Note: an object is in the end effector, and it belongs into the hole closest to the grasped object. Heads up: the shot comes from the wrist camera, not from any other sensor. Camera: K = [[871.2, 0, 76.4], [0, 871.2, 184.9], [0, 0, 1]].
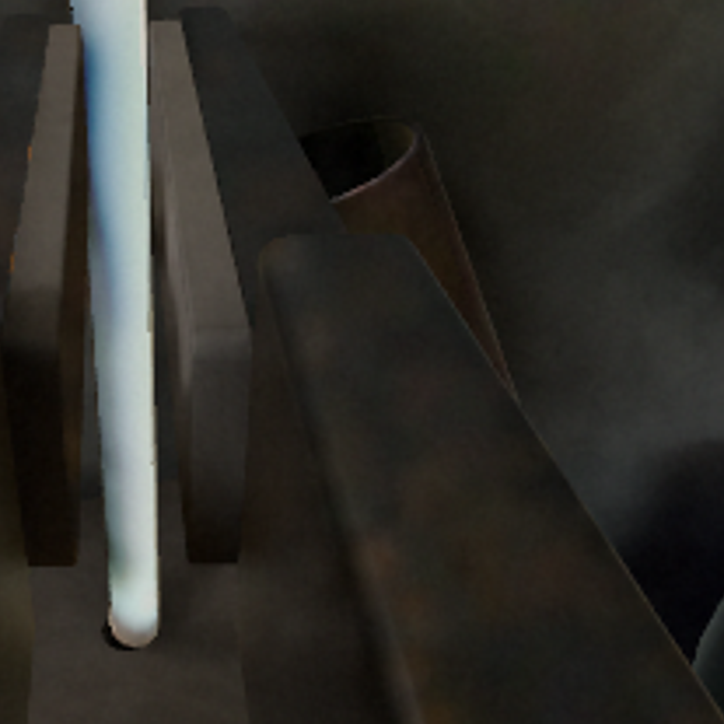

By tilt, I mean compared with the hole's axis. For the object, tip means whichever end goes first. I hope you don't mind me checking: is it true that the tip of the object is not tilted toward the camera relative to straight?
Yes
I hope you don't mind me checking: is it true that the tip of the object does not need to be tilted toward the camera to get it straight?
No
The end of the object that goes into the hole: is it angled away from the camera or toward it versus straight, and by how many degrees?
Away from the camera, 13°
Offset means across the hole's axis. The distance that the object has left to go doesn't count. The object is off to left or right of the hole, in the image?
Right
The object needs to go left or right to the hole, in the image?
Left
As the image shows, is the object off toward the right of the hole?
Yes
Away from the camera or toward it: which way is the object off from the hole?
toward
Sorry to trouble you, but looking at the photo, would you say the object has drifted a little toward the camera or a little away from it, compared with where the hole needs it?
toward
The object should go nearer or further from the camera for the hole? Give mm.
Further, 1.3 mm.
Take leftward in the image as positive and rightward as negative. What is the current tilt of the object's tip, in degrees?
3°
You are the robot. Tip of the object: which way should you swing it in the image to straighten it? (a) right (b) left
a
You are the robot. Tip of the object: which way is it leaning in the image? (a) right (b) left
b
